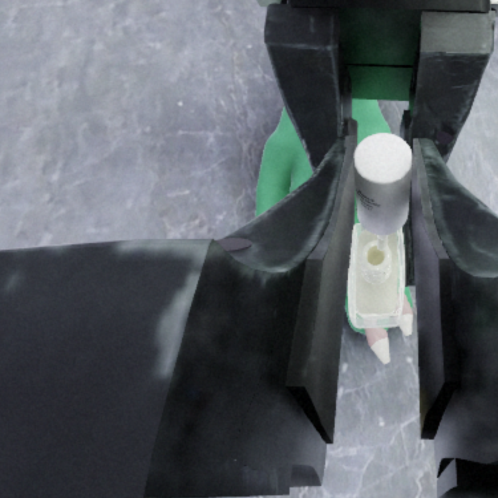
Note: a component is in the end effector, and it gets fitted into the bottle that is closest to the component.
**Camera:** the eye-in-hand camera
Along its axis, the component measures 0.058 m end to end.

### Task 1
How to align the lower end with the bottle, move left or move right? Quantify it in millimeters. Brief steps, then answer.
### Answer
Lower end at (382, 247), bottle at (375, 255)
Gap along the axis ≈ 7.9 mm
Pushed straight in, it lands at (382, 254)
Its miss has a component of 6.6 px right
Scale that way ≈ 2.81 px/mm
Offset = 6.6 / 2.81 = 2.3 mm
Final answer: 2.3 mm left
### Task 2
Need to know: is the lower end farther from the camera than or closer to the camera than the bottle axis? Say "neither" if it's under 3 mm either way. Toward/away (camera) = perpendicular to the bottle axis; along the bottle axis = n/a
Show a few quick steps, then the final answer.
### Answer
Lower end at (382, 247), bottle at (375, 255)
Gap along the axis ≈ 7.9 mm
Pushed straight in, it lands at (382, 254)
Its miss has a component of 0.1 px farther from the camera
Scale that way ≈ 2.82 px/mm
Offset = 0.1 / 2.82 = 0.0 mm
Final answer: neither
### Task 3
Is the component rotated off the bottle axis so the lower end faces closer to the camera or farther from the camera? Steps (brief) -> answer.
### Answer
If it were straight, the component would be seen about 19° from end-on
It's seen about 23° from end-on
Its upper end leans 23 - 19 = 4° farther from the camera, so its lower end points closer to the camera
Final answer: Closer
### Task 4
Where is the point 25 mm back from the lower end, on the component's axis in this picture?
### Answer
(382, 214)
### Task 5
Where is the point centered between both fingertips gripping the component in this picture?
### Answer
(383, 135)
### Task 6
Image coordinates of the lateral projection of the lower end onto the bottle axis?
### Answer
(375, 247)
